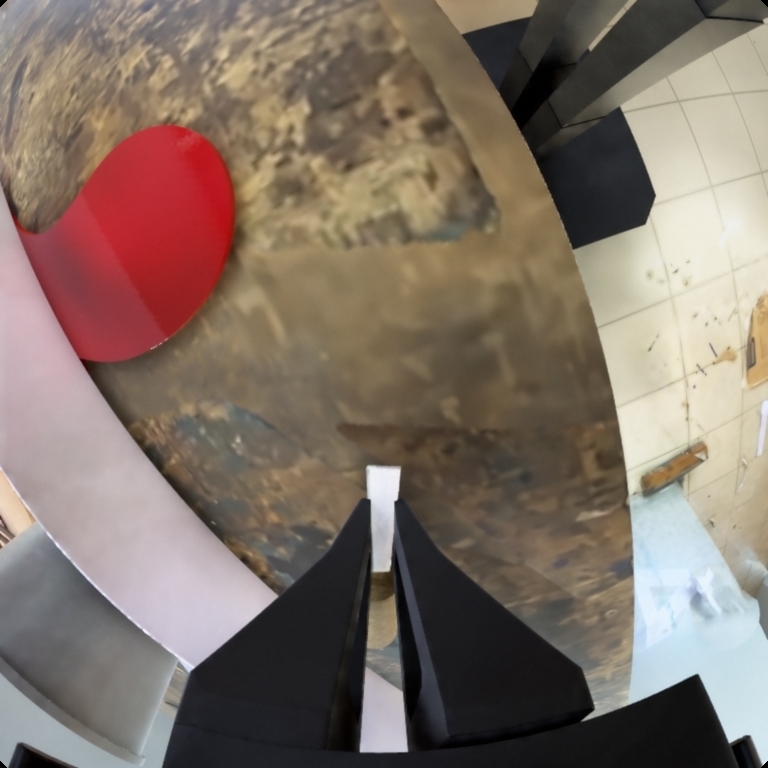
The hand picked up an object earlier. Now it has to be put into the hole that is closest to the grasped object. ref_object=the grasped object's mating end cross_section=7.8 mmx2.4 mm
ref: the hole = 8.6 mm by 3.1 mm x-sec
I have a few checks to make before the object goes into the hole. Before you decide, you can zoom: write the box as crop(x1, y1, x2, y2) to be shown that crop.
crop(320, 500, 440, 620)
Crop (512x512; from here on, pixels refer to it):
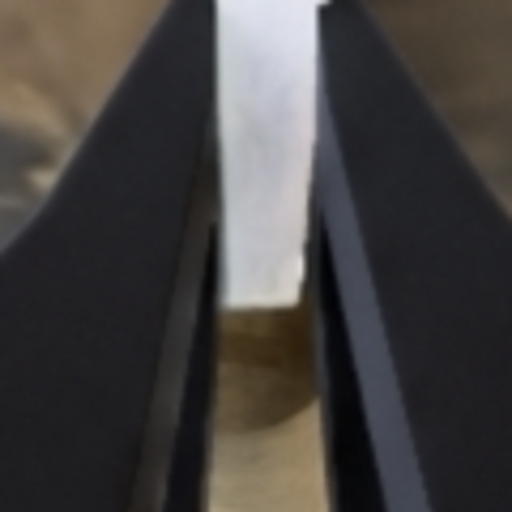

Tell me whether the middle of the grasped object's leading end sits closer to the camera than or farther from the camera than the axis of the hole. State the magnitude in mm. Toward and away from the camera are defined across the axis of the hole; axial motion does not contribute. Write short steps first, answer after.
Leading end at (258, 304), hole at (228, 347)
Gap along the axis ≈ 5.4 mm
Pushed straight in, it lands at (258, 345)
Its miss has a component of 1.7 px farther from the camera
Scale that way ≈ 10.0 px/mm
Offset = 1.7 / 10.0 = 0.2 mm
So: 0.2 mm farther

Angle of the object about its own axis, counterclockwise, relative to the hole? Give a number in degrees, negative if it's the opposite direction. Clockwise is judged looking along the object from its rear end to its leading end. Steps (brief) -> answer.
Across its leading end, its midline runs from (220, 300) to (297, 308)
Matched to the hole, that would run from (220, 299) to (297, 308)
So it's rolled about 0°
So: 0

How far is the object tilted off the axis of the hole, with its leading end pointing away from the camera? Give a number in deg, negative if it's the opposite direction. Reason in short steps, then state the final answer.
If it were straight, the object would be seen about 38° from end-on
It's seen about 49° from end-on
Its rear end leans 49 - 38 = 11° farther from the camera, so its leading end points closer to the camera
So: -11

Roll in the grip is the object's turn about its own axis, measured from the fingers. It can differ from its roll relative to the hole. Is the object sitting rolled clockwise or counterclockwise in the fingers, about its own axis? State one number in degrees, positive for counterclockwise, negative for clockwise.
-9

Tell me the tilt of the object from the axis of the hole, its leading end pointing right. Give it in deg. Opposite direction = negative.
-1

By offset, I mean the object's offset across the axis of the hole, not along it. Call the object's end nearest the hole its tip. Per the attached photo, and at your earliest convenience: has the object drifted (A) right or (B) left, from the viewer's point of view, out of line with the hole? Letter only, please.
A

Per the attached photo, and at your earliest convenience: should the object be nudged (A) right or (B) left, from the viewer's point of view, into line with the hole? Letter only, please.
B
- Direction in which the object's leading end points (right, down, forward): [-0.02, 0.98, 0.20]
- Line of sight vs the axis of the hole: 36 degrees
